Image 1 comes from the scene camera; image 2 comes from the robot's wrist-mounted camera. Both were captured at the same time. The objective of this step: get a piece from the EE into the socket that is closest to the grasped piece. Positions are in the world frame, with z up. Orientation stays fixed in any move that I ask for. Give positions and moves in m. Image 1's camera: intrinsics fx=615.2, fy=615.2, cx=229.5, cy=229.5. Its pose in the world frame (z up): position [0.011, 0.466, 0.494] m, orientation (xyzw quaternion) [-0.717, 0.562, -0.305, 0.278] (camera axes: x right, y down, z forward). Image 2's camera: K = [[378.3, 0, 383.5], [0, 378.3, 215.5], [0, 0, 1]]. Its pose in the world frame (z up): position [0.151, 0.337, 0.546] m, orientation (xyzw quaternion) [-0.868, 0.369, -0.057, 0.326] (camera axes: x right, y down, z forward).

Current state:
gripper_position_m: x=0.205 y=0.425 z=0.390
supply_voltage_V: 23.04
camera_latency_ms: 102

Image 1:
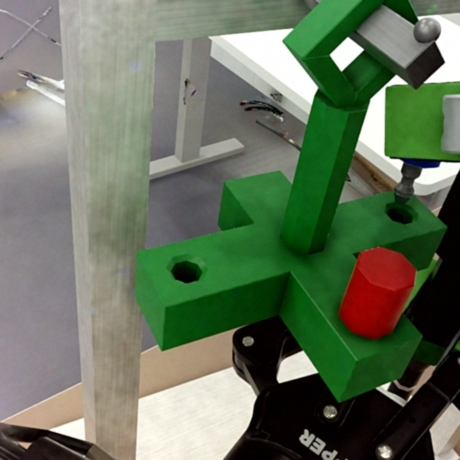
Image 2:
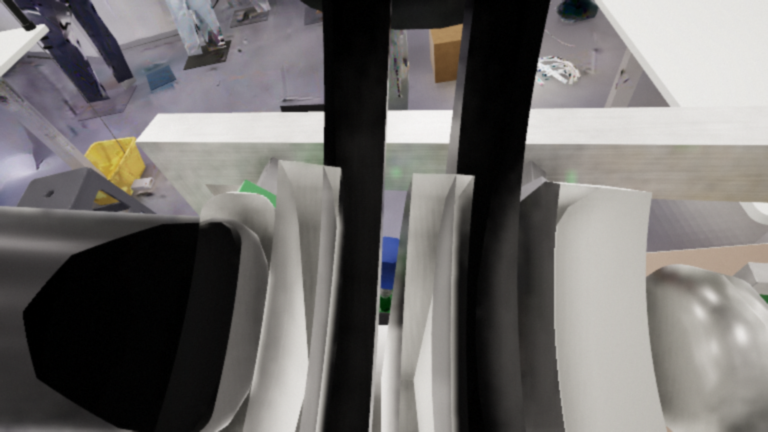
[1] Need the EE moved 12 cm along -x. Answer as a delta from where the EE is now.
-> x=-0.120 y=0.000 z=0.000
